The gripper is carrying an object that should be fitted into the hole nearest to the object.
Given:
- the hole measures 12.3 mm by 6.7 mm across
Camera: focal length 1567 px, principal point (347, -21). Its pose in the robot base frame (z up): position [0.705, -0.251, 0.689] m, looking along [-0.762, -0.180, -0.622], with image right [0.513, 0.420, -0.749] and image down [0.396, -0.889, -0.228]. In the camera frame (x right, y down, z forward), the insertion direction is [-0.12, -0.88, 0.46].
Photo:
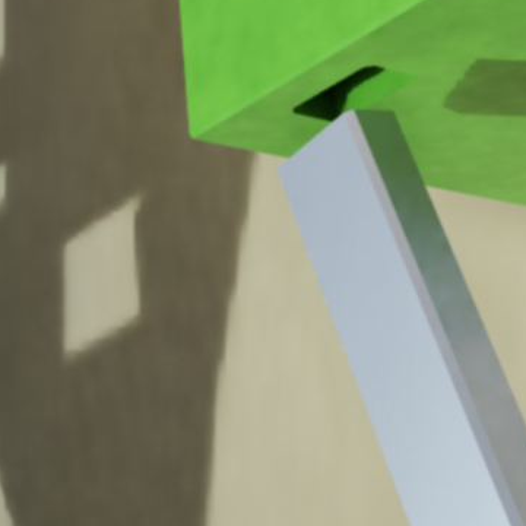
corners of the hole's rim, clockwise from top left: (287, 111), (368, 64), (420, 77), (338, 123)
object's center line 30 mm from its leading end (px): (454, 448)
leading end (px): (332, 141)
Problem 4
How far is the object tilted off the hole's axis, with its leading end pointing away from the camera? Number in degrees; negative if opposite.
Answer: 0
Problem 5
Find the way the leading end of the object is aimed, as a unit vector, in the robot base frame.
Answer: [-0.85, 0.50, 0.17]
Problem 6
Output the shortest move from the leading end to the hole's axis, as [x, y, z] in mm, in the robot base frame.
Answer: [-1.2, -1.4, -5.2]
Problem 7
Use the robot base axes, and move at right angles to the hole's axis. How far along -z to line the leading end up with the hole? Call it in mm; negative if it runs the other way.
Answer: +5
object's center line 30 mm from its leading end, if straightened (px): (371, 470)
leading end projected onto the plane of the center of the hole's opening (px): (324, 77)
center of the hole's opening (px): (353, 94)
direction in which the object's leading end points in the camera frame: [-0.35, -0.82, 0.45]
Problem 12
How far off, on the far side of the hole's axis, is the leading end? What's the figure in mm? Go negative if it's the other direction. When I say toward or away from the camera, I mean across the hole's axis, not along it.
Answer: -5
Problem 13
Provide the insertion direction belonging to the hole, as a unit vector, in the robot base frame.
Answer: [-0.76, 0.65, 0.00]
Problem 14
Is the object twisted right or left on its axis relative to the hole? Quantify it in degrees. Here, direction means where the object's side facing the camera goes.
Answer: right, 1°
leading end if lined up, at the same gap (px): (361, 157)
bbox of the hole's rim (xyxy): [287, 64, 420, 123]
